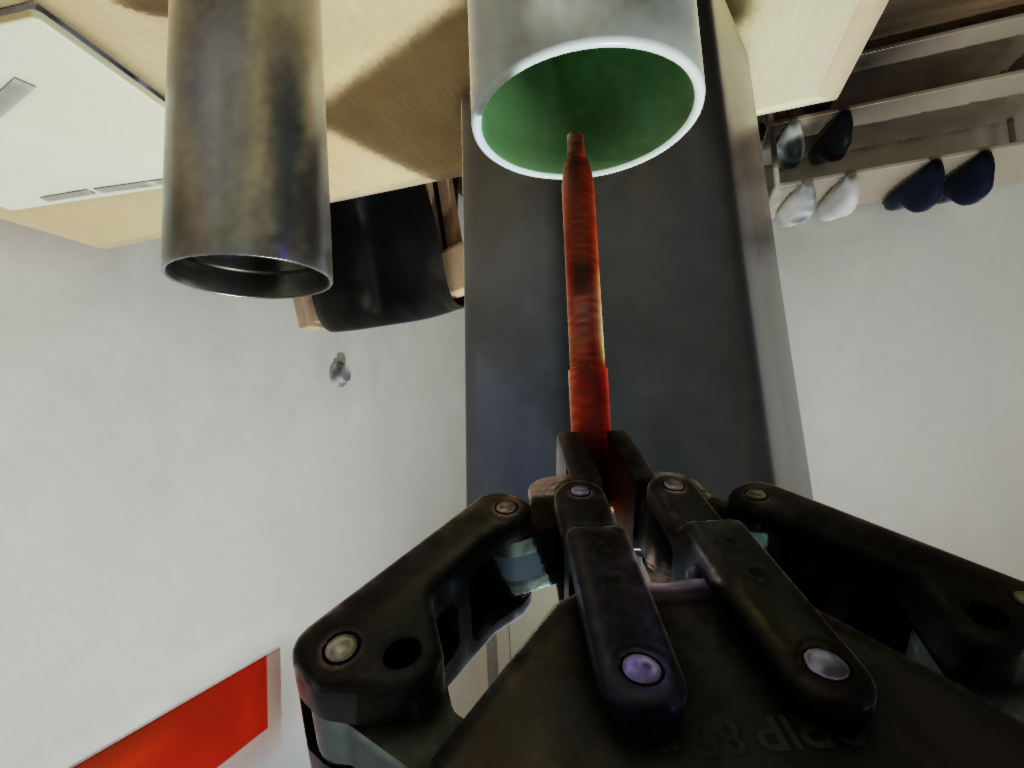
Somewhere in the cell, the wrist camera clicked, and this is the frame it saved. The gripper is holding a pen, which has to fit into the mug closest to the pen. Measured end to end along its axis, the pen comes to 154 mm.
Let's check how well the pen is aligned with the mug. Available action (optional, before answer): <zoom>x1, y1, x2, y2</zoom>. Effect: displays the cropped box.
<zoom>390, 0, 840, 450</zoom>
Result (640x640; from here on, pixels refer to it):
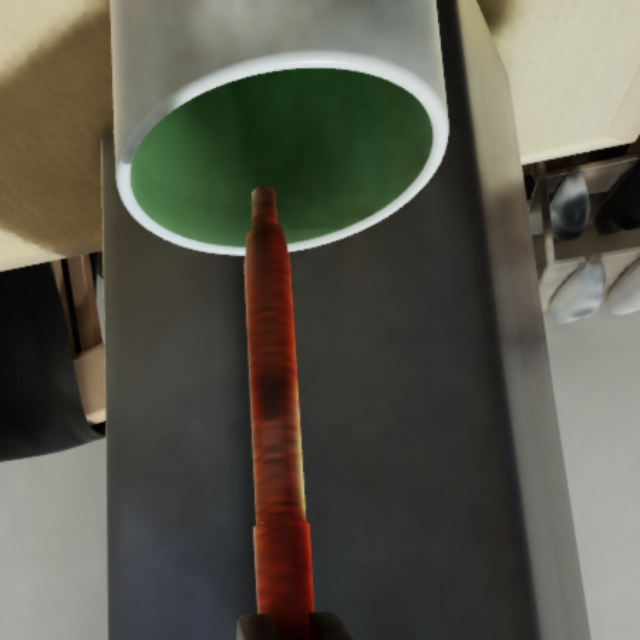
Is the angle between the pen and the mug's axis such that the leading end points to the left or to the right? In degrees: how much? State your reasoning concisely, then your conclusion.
Leading end at (263, 193)
50 mm back along its center line: (271, 364)
If it were straight, that would be at (274, 374)
The difference has a component of 1.9 px to the left
At about 3.91 px/mm, that's 1.9 / 3.91 = 0.5 mm
Its tail end leans asin(0.5 / 50) = 1° that way, so its leading end points to the right
Answer: right, 1°
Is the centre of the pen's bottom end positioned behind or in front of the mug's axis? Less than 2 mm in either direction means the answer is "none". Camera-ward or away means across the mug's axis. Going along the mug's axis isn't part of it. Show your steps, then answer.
Leading end at (263, 193), mug at (277, 179)
Gap along the axis ≈ 1.2 mm
Pushed straight in, it lands at (262, 189)
Its miss has a component of 8.1 px away from the viewer
Scale that way ≈ 2.11 px/mm
Offset = 8.1 / 2.11 = 3.8 mm
Answer: behind
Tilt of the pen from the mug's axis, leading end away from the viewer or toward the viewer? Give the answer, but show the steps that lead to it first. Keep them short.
If it were straight, the pen would be seen about 60° from end-on
It's seen about 52° from end-on
Its tail end leans 60 - 52 = 8° toward the viewer, so its leading end points away from the viewer
Answer: away
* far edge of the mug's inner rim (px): (280, 249)
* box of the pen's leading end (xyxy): [251, 185, 275, 201]
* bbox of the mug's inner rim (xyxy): [129, 70, 435, 251]
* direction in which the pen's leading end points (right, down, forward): [-0.02, -0.98, 0.22]
